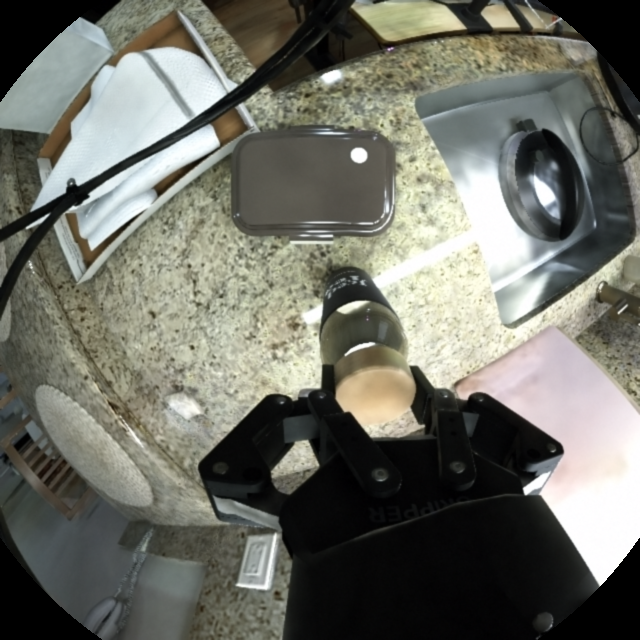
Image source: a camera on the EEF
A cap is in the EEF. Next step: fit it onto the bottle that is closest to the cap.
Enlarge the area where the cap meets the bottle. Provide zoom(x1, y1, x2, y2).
zoom(300, 320, 420, 440)
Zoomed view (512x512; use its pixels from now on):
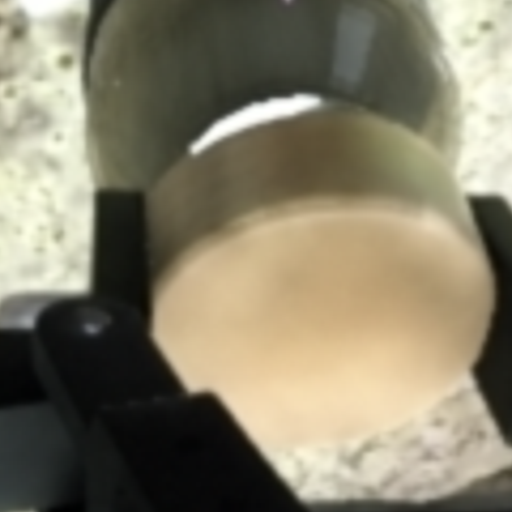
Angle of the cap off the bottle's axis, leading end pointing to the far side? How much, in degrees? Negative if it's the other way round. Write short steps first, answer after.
Leading end at (300, 240)
20 mm back along its center line: (318, 337)
If it were straight, that would be at (318, 319)
The difference has a component of 18.3 px to the far side
At about 5.78 px/mm, that's 18.3 / 5.78 = 3.2 mm
Its rear end leans asin(3.2 / 20) = 9° that way, so its leading end points to the near side
Answer: -9
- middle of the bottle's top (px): (296, 220)
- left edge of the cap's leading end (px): (138, 274)
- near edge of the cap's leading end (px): (268, 108)
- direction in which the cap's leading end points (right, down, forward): [0.03, -0.49, 0.87]
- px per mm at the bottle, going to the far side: 5.5
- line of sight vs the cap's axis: 43°
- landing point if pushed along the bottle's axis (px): (296, 223)
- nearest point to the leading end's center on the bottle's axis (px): (300, 237)
